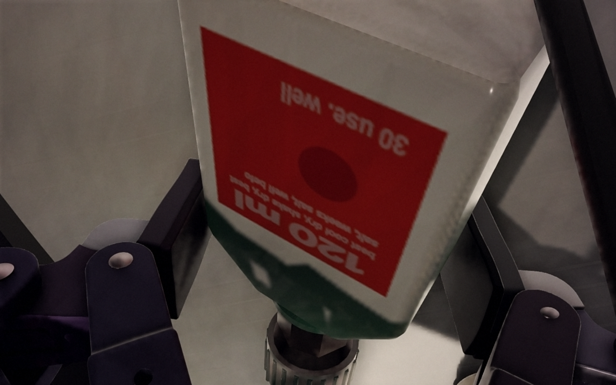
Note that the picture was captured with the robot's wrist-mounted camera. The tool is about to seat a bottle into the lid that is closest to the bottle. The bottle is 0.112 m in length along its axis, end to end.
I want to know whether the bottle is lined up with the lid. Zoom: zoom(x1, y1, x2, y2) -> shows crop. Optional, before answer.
zoom(100, 5, 480, 385)
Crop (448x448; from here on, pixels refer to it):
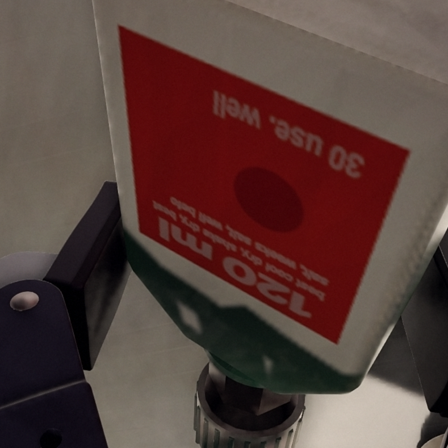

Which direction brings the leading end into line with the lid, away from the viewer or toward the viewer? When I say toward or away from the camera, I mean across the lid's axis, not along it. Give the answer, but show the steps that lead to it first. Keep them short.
Leading end at (254, 371), lid at (251, 389)
Gap along the axis ≈ 5.7 mm
Pushed straight in, it lands at (252, 384)
Its miss has a component of 4.9 px away from the viewer
Scale that way ≈ 2.98 px/mm
Offset = 4.9 / 2.98 = 1.6 mm
So: Toward

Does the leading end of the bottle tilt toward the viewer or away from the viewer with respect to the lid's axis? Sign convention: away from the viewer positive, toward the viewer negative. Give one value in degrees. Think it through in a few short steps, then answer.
Leading end at (254, 371)
50 mm back along its center line: (274, 257)
If it were straight, that would be at (274, 229)
The difference has a component of 25.5 px toward the viewer
At about 2.91 px/mm, that's 25.5 / 2.91 = 8.8 mm
Its back end leans asin(8.8 / 50) = 10° that way, so its leading end points away from the viewer
So: +10

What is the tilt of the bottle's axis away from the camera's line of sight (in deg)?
28

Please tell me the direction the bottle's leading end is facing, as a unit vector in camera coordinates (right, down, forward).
[-0.07, 0.68, 0.73]

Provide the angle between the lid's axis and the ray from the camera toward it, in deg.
36

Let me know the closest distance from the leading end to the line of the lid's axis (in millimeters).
1.6
